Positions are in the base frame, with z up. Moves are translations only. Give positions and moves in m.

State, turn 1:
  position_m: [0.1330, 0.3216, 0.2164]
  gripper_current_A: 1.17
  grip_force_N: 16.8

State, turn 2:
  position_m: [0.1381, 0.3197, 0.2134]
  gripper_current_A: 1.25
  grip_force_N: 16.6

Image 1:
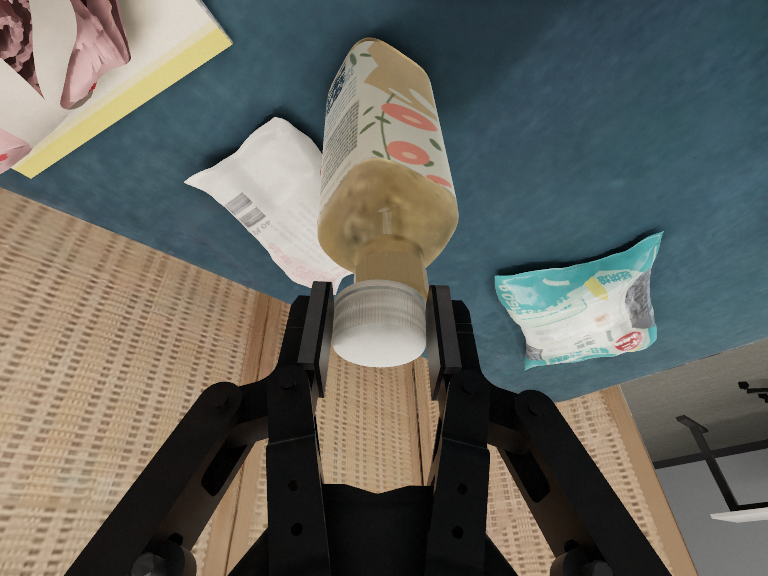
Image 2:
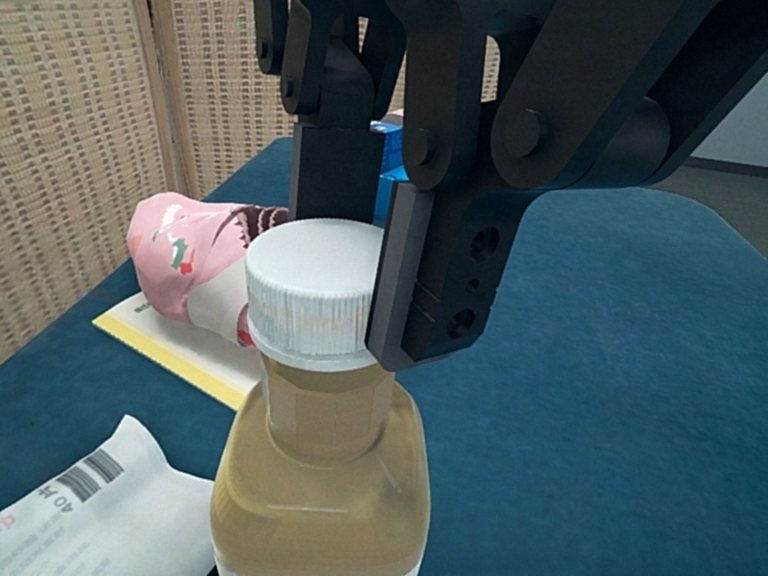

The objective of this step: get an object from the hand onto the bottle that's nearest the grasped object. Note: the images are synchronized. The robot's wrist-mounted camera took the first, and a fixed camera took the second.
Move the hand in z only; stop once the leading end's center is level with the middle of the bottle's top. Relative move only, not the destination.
[0.0000, 0.0000, -0.0037]
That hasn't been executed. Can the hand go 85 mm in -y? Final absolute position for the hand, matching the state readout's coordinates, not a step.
[0.1381, 0.2347, 0.2134]
